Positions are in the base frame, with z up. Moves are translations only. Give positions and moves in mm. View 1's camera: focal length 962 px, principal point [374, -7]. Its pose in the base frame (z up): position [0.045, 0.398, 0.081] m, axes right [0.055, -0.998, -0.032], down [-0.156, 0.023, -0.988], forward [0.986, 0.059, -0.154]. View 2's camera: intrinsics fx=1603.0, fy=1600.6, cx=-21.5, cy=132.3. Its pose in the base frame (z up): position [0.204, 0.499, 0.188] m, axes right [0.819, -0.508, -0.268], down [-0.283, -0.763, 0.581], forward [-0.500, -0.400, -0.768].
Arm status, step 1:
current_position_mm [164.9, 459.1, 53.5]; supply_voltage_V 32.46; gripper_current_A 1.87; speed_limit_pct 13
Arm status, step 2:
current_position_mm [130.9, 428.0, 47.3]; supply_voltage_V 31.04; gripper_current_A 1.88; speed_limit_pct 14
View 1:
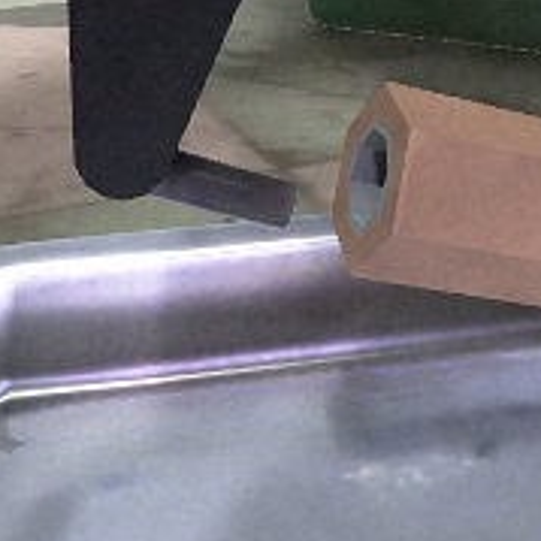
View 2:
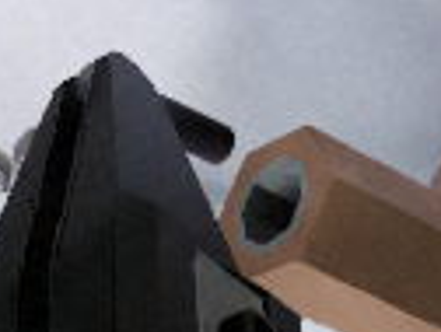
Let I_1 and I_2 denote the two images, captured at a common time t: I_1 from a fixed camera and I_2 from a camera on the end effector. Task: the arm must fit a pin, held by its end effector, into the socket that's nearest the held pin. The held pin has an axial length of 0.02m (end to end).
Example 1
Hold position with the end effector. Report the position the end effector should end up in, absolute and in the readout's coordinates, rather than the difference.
[130.9, 428.0, 47.3]
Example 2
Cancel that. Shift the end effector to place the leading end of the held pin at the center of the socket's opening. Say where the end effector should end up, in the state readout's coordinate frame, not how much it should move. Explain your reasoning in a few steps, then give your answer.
Now at [130.9, 428.0, 47.3]
Move by [2.6, -7.8, 2.2]
x: 130.9 + 2.6 = 133.5
y: 428.0 - 7.8 = 420.2
z: 47.3 + 2.2 = 49.5
So: [133.5, 420.2, 49.5]
